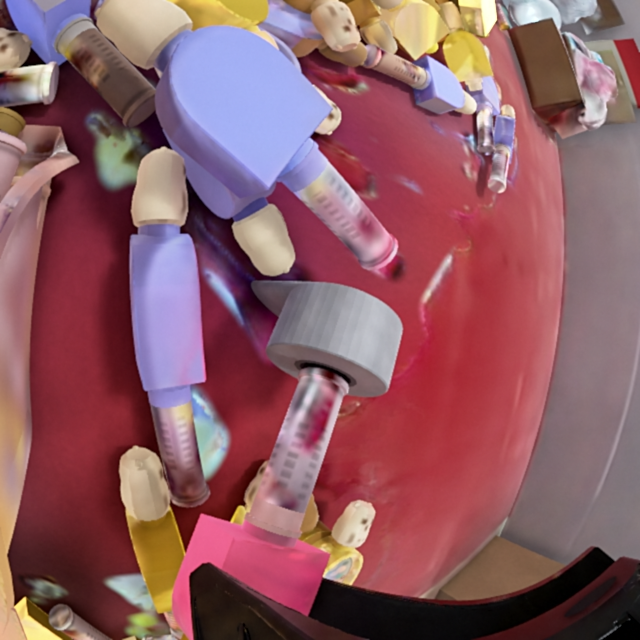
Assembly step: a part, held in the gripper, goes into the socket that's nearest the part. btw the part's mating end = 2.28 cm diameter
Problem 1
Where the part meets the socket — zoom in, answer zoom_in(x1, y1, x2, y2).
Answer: zoom_in(190, 350, 430, 590)
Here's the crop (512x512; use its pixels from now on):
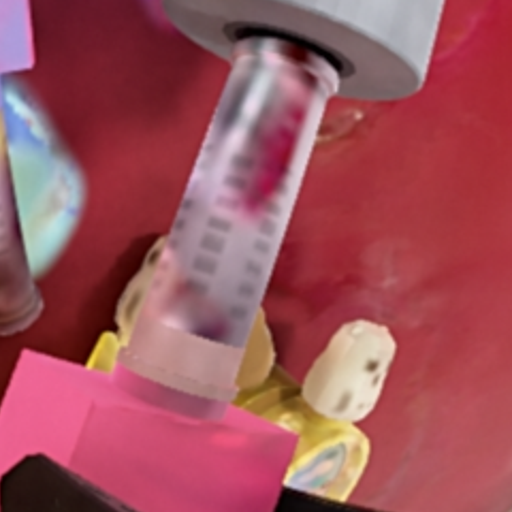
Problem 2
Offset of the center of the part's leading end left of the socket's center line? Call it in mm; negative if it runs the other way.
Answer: -0.3
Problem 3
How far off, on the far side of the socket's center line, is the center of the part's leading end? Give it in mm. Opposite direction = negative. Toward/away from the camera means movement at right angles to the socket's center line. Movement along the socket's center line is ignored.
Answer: +0.3
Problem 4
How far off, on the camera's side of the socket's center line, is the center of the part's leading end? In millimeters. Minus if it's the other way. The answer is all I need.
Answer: -0.3
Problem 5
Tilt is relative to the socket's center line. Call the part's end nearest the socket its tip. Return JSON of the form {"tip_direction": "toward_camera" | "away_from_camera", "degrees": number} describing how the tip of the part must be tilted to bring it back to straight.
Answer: {"tip_direction": "toward_camera", "degrees": 6}
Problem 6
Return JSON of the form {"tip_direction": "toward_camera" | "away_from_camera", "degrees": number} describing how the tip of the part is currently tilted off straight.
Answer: {"tip_direction": "away_from_camera", "degrees": 6}
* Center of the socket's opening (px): [288, 51]
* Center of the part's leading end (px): [286, 61]
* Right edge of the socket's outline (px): [343, 70]
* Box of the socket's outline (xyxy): [234, 26, 343, 74]
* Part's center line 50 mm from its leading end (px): [206, 291]
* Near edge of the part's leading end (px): [293, 41]
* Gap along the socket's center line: 2.1 mm
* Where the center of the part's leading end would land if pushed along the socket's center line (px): [289, 52]
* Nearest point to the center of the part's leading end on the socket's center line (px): [285, 60]
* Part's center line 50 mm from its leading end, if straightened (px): [206, 290]
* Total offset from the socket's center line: 0.4 mm
